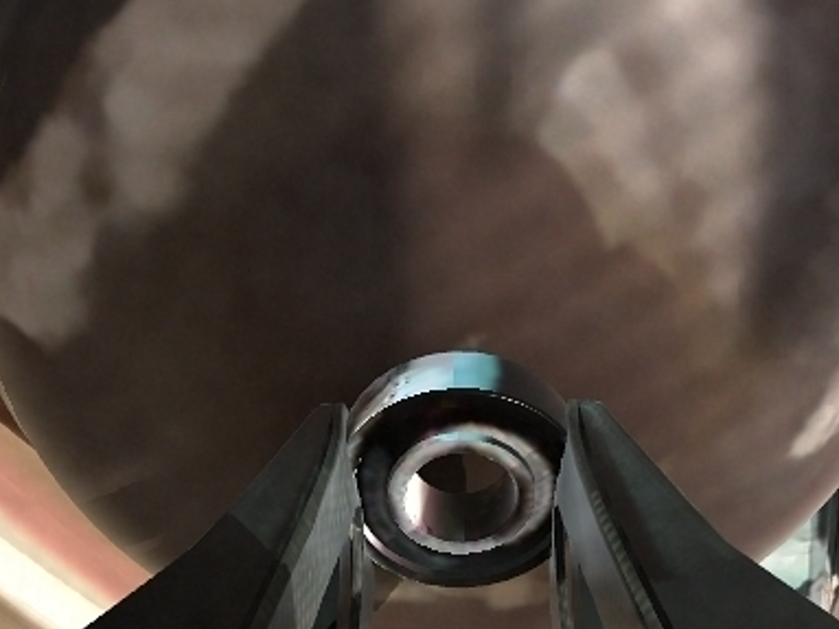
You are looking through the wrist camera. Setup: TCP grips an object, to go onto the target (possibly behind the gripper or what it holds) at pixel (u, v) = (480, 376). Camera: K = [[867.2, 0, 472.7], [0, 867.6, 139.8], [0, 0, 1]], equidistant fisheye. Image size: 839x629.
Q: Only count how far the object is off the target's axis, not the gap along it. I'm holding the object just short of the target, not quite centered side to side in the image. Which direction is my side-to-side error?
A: Leftward.

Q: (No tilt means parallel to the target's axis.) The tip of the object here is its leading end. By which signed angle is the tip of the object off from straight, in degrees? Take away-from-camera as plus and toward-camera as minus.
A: +4°

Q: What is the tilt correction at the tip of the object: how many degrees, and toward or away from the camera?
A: 4° toward the camera

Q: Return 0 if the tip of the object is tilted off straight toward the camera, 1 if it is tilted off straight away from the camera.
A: 1

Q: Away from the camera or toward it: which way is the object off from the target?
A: toward
